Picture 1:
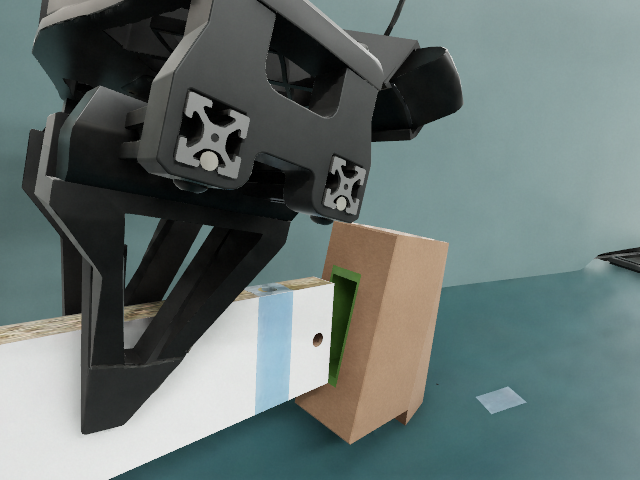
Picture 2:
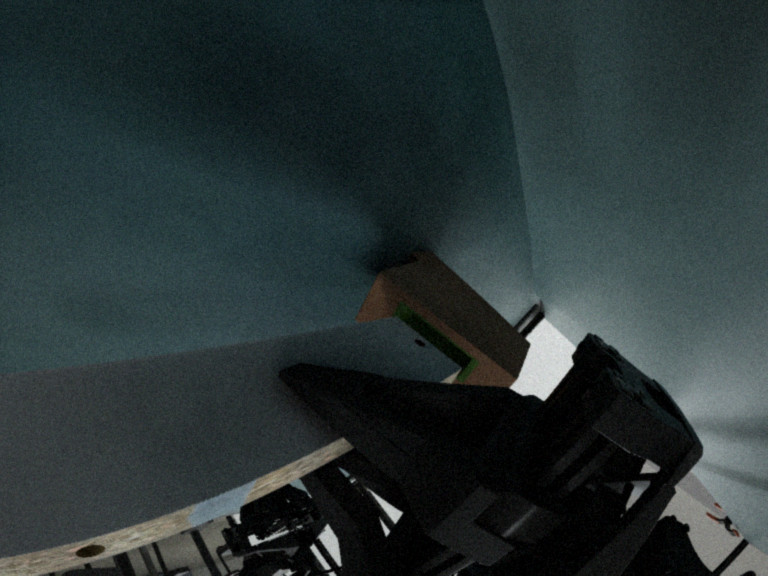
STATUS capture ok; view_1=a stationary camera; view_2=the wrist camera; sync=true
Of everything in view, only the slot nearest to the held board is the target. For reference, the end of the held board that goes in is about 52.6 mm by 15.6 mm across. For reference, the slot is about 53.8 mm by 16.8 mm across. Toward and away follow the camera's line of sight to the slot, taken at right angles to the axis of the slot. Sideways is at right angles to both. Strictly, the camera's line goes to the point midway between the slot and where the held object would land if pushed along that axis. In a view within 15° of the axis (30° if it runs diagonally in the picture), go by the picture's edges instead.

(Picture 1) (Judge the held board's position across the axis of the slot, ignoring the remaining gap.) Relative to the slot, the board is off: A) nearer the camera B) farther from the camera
A
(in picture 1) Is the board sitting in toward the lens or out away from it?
in
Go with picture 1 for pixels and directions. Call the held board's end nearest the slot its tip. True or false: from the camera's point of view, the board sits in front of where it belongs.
True
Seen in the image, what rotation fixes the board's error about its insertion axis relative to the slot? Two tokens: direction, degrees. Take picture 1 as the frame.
clockwise 4
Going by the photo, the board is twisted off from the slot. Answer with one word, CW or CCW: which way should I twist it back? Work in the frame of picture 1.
CW
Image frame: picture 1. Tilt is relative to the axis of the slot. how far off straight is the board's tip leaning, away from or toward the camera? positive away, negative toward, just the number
-8°
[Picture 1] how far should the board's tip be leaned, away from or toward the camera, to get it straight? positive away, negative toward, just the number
+8°
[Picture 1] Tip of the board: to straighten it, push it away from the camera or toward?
Away
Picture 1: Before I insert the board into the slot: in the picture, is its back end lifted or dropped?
Dropped
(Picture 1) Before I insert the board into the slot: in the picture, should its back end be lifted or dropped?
Lifted
